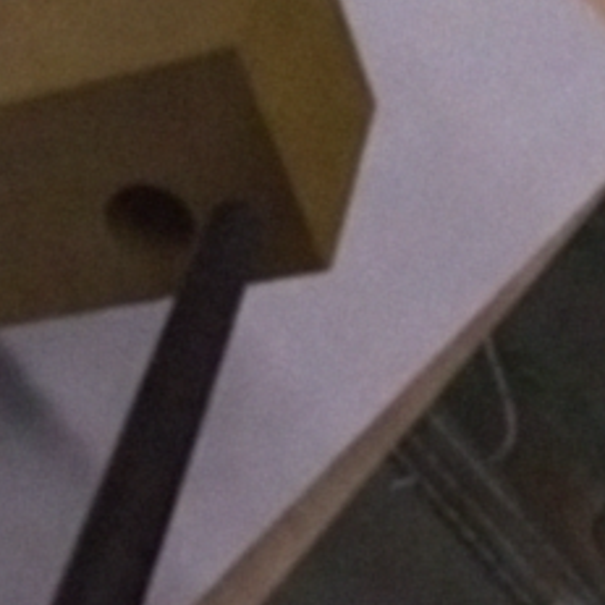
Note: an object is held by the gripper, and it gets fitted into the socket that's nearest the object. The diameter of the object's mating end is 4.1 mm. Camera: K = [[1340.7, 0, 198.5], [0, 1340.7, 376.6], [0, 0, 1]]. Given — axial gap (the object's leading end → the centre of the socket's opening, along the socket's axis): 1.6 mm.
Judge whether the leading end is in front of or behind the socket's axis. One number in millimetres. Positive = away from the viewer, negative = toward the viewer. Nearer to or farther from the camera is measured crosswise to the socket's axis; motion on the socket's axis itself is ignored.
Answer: -5

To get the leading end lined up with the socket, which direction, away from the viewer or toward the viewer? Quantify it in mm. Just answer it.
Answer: Away, 5 mm

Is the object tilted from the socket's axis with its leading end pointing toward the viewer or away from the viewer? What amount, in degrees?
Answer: Away, 1°
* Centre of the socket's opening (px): (150,223)
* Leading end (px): (239,215)
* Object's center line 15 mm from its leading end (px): (186,359)
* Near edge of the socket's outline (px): (163,187)
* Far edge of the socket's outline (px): (137,256)
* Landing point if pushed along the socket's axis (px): (244,202)
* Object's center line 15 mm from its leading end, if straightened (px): (185,362)
